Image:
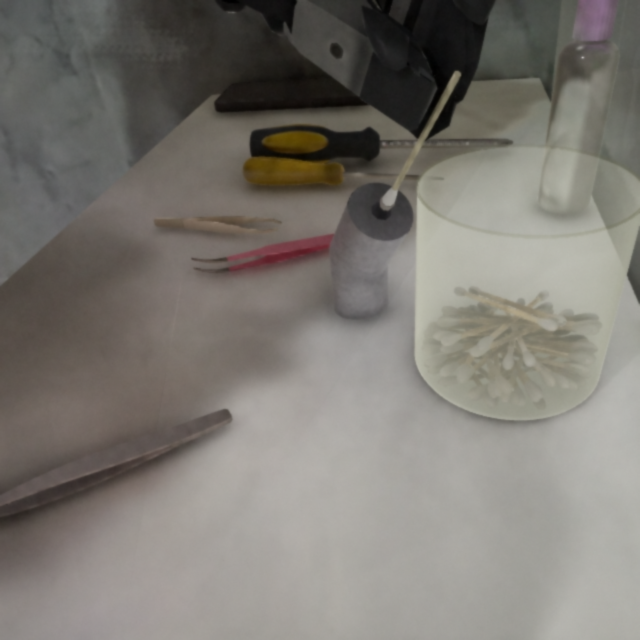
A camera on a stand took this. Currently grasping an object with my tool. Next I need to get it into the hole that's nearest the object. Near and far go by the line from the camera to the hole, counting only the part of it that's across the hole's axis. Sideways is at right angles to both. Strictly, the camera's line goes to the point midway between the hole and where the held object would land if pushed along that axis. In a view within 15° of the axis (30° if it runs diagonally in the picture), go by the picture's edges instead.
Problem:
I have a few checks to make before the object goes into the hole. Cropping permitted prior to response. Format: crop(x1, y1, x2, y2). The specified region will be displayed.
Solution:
crop(320, 160, 430, 270)
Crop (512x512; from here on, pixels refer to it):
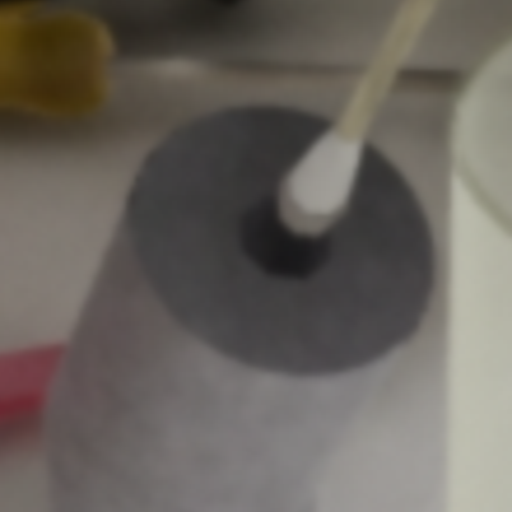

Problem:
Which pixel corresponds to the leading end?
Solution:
(300, 220)

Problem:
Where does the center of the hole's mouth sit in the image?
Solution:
(284, 237)

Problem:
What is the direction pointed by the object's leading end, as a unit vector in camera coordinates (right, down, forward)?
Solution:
[-0.19, 0.36, 0.91]

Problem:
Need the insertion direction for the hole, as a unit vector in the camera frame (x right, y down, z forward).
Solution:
[-0.19, 0.37, 0.91]

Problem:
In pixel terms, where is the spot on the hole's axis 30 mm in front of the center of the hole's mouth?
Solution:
(394, 26)

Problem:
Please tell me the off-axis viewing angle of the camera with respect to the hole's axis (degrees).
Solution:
37 degrees

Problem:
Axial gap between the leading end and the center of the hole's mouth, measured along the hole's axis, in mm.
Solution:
12 mm

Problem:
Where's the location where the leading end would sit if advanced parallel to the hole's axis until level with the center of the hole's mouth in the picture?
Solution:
(260, 295)

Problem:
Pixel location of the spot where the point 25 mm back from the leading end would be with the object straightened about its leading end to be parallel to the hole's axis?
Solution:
(397, 34)

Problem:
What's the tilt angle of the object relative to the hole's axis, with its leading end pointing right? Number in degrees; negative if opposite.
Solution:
-1

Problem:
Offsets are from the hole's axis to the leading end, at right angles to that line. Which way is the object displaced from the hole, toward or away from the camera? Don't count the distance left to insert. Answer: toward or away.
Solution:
toward
